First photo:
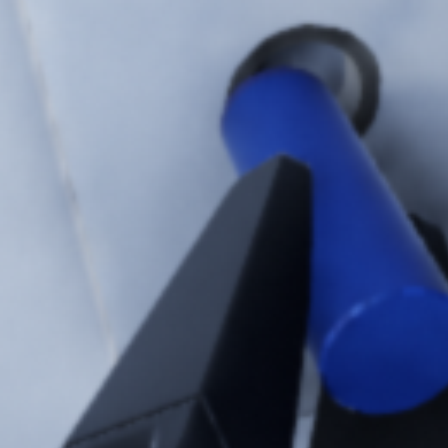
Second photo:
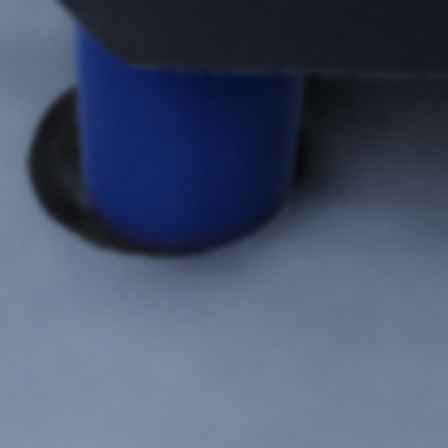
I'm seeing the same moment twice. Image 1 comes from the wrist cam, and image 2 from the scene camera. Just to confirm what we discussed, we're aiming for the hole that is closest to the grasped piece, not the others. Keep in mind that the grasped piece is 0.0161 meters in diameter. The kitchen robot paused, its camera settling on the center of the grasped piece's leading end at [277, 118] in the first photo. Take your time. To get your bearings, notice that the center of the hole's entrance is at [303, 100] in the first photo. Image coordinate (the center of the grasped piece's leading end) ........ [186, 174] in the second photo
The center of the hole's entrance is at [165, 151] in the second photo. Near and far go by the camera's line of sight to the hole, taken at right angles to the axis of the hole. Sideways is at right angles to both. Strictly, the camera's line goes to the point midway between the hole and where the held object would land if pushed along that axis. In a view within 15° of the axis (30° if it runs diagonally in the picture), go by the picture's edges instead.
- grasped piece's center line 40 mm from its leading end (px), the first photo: [368, 298]
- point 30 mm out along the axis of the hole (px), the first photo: [377, 213]
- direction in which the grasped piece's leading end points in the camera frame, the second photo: [0.12, 0.56, 0.82]
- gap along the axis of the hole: 1.4 mm
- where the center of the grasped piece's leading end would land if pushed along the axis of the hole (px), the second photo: [187, 187]
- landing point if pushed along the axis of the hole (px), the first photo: [275, 114]
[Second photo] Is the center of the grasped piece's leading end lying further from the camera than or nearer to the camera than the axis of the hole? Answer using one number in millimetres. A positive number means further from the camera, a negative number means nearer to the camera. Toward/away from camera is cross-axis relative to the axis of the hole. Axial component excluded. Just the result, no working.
-4.0
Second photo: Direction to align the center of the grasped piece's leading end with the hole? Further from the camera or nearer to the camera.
further
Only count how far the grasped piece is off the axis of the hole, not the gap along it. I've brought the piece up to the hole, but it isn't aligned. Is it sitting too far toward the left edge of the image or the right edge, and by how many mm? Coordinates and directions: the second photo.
The right edge, 1.6 mm
